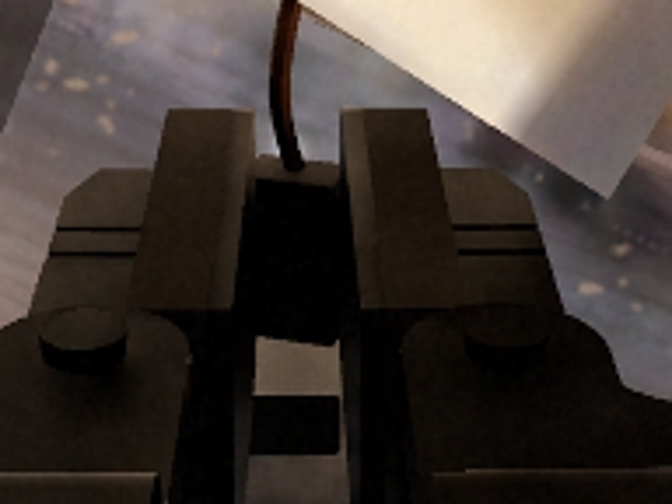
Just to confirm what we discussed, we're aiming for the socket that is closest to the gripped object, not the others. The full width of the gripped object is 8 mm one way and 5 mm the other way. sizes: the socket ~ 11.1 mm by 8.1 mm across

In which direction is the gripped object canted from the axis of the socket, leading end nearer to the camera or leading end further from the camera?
nearer
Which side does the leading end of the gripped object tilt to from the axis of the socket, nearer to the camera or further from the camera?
nearer
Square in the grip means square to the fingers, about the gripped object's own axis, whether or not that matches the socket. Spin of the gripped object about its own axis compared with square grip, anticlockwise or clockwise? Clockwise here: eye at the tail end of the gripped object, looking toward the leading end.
clockwise
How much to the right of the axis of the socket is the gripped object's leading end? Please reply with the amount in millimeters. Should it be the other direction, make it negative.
2.1
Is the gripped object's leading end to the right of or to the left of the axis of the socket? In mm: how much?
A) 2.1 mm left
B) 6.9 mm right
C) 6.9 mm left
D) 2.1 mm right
D
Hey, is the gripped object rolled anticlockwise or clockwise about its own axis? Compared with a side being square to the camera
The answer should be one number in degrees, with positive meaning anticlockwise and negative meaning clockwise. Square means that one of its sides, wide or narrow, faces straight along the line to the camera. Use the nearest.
-18
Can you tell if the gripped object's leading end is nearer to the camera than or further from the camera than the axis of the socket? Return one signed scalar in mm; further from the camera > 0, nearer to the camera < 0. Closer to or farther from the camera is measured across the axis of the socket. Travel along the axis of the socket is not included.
3.4
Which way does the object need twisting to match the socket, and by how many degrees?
Counterclockwise, 17°
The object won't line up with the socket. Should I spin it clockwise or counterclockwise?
Spin it 17° counterclockwise.
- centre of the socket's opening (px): (272, 424)
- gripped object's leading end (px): (296, 328)
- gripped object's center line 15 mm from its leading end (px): (295, 157)
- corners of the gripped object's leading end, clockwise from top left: (259, 308), (352, 322), (334, 350), (239, 335)
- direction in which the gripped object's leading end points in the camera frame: [0.00, 0.96, 0.28]
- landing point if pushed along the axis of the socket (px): (297, 399)
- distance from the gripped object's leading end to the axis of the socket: 4.0 mm
